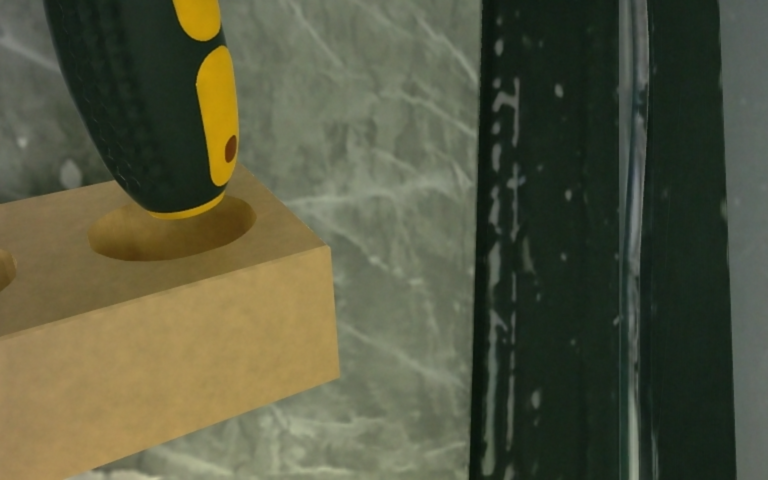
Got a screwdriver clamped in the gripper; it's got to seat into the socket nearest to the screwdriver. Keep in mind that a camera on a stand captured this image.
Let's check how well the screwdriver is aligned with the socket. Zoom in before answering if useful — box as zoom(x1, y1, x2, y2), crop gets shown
zoom(30, 0, 430, 400)
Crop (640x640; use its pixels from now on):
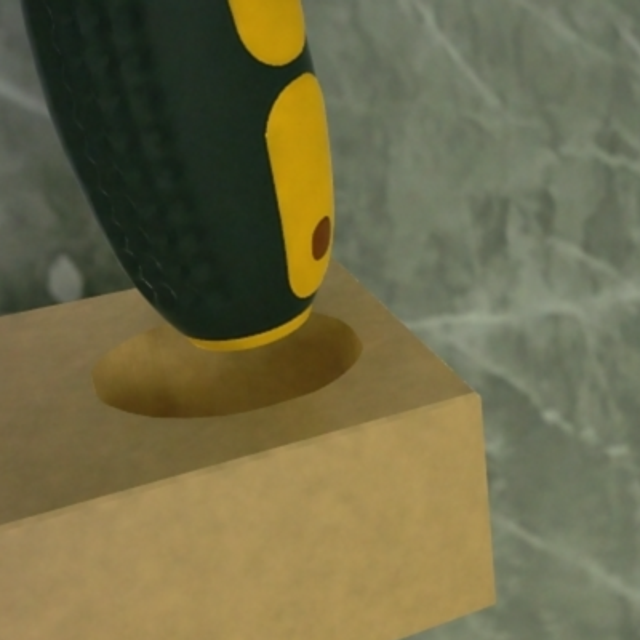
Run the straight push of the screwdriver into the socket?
Not yet. Tilt the screwdriver's tail end 4.9 degrees right and 5.2 degrees away from the camera, pivoting on its leading end. Shift the screwdriver 3.8 mm left and 2.2 mm toward the camera. Then push it straight in.
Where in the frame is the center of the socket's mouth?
(228, 358)
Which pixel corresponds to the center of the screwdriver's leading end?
(250, 322)
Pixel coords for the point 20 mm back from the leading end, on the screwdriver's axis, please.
(214, 192)
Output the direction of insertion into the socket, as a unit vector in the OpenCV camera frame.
[0.03, 0.88, 0.47]
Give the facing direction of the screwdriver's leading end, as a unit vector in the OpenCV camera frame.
[0.08, 0.82, 0.56]
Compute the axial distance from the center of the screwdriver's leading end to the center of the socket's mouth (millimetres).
3.9
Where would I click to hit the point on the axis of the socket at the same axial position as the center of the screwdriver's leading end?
(224, 333)
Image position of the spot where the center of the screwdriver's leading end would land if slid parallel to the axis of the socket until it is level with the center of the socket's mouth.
(255, 347)
